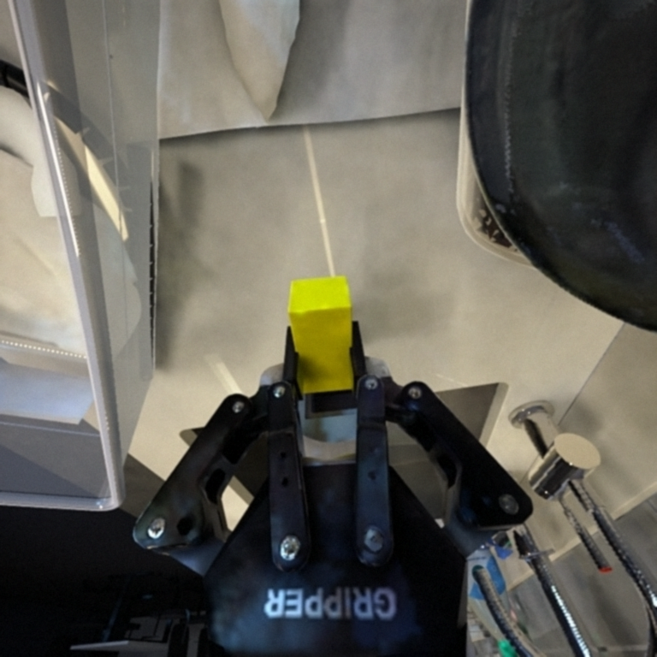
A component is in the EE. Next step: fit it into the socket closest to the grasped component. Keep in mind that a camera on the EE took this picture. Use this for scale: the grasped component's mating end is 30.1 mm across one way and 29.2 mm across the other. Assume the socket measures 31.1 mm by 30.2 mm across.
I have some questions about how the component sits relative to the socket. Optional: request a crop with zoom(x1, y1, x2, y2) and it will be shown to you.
zoom(230, 260, 450, 480)
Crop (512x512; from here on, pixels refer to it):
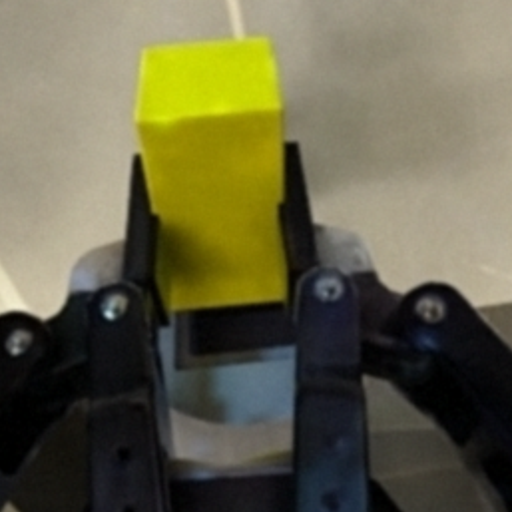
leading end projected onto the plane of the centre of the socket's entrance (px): [228, 288]
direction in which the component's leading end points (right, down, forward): [0.07, 0.77, 0.64]
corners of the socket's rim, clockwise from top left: [186, 267], [291, 257], [308, 344], [189, 356]
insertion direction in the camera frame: [0.07, 0.77, 0.64]
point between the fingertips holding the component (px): [217, 171]
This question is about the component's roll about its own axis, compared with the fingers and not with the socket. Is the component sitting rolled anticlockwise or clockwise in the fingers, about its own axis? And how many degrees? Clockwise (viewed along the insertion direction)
anticlockwise, 1.1°
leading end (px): [225, 264]
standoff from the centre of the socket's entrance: 10.3 mm
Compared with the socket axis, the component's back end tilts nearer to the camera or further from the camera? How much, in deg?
nearer, 0.2°
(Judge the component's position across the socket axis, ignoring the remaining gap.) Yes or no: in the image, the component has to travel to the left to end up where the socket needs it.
No
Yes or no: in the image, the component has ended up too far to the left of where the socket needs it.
Yes
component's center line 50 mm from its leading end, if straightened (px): [209, 114]
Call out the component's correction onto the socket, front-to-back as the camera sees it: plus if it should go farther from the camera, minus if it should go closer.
-5.9 mm
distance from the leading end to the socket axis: 7.0 mm
